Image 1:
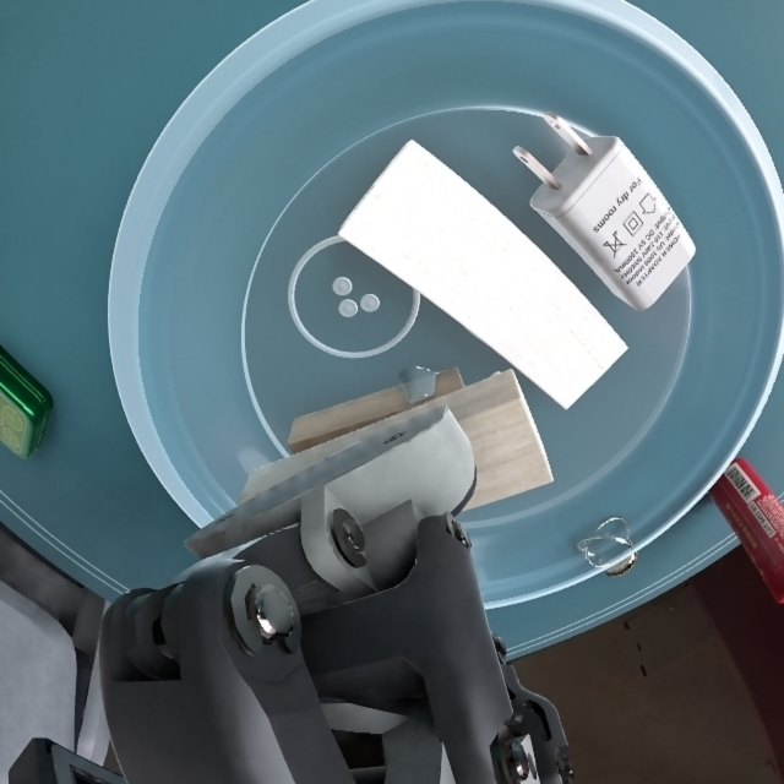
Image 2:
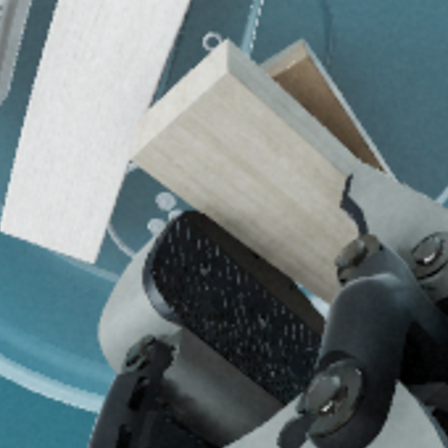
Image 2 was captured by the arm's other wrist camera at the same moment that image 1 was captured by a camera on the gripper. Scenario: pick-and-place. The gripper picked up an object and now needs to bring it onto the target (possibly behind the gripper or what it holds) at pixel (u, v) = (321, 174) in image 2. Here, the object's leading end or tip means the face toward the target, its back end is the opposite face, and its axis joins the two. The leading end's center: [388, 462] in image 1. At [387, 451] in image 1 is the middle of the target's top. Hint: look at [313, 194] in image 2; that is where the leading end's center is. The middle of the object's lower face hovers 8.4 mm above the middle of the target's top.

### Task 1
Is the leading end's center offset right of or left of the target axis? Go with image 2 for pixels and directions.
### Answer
left

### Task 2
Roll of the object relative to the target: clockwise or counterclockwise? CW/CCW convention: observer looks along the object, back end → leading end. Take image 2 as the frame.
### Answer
counterclockwise

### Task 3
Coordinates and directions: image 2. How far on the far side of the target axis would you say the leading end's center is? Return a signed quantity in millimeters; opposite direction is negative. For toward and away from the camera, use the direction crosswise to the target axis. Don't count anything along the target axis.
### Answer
0.2

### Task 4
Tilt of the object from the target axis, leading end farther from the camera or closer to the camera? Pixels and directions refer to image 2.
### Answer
closer

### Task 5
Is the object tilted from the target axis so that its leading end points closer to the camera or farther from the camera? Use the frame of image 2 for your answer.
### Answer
closer
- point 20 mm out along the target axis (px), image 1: [389, 496]
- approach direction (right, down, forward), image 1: [-0.04, -0.54, 0.84]
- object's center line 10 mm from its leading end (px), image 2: [317, 220]
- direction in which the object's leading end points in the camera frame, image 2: [-0.04, -0.62, 0.78]
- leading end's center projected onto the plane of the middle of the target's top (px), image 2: [310, 177]
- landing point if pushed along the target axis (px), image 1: [387, 444]

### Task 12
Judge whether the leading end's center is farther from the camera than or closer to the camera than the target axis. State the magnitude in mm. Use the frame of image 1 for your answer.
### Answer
closer, 2.9 mm
